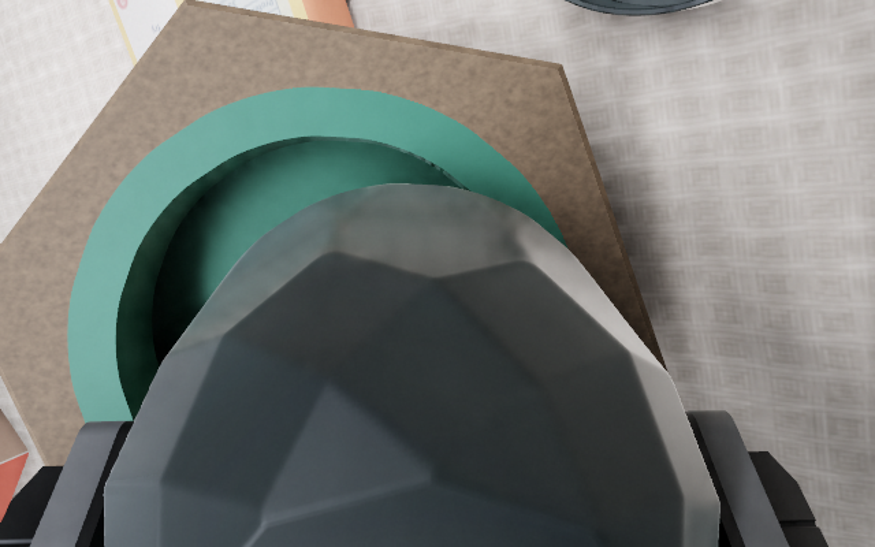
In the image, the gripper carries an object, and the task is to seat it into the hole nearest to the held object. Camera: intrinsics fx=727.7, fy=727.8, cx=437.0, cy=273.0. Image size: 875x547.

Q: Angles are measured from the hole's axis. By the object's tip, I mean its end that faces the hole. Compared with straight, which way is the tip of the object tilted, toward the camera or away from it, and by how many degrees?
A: Toward the camera, 7.2°
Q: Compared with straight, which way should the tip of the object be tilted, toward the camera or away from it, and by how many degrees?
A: Away from the camera, 7.2°
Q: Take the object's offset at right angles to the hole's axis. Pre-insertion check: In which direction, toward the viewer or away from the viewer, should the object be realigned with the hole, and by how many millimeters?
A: Toward the viewer, 3.2 mm
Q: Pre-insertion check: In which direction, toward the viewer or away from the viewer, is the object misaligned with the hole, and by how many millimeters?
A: Away from the viewer, 3.2 mm
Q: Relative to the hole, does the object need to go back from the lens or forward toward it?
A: Forward toward the lens, 3.2 mm.
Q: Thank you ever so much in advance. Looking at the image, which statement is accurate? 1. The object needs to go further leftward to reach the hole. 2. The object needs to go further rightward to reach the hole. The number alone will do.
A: 1
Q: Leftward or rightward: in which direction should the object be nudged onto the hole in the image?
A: Leftward
